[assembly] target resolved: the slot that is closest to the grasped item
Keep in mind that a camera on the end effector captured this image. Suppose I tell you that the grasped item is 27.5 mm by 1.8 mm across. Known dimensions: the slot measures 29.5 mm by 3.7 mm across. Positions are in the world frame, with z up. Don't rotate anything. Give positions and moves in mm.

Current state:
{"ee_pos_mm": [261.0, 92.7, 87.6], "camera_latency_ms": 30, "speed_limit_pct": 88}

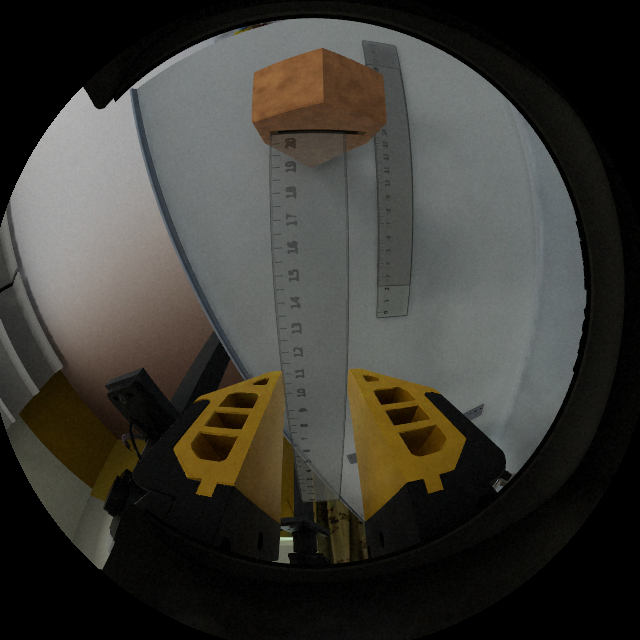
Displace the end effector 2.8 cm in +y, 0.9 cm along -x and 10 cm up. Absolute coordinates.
[252.0, 120.7, 187.6]
